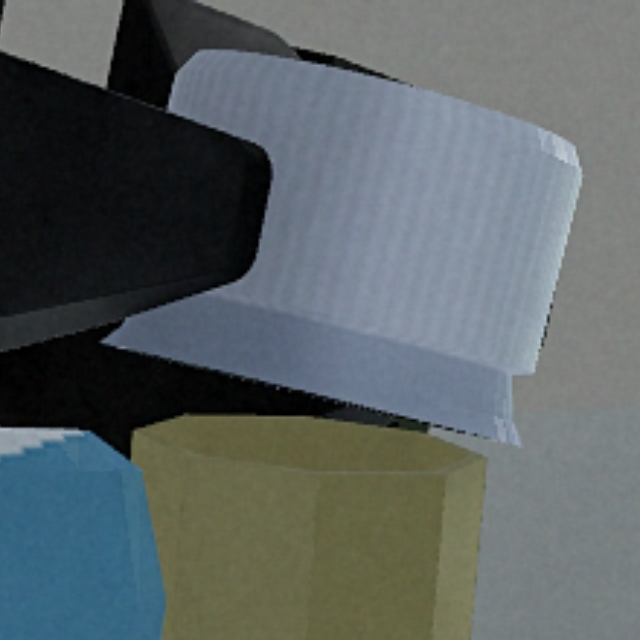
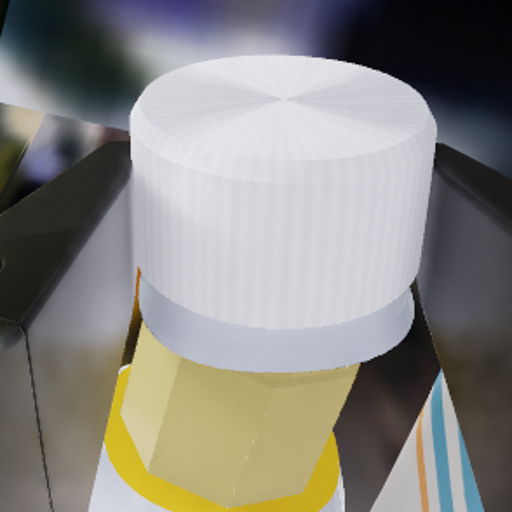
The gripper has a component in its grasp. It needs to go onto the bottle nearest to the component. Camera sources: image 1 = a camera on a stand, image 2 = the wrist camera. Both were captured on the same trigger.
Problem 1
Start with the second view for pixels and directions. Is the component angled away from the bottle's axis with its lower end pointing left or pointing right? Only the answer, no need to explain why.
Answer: Right
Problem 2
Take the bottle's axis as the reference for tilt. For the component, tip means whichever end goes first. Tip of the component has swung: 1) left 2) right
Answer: 2
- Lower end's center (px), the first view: (313, 395)
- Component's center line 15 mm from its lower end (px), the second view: (280, 185)
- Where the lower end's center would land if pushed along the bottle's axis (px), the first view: (309, 444)
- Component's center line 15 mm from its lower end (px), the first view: (353, 229)
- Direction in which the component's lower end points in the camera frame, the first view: [-0.24, 0.97, 0.03]
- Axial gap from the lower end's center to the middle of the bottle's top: 4.3 mm
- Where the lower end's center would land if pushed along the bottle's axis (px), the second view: (266, 312)
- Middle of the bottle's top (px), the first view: (310, 443)
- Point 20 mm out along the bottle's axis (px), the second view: (306, 183)
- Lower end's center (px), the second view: (275, 286)
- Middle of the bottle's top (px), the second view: (264, 312)
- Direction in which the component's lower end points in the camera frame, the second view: [0.01, 0.93, 0.36]
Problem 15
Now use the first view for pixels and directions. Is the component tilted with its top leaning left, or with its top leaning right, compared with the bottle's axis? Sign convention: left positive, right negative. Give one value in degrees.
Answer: -9
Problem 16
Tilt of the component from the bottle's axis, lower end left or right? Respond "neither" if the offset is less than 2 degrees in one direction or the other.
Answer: Left
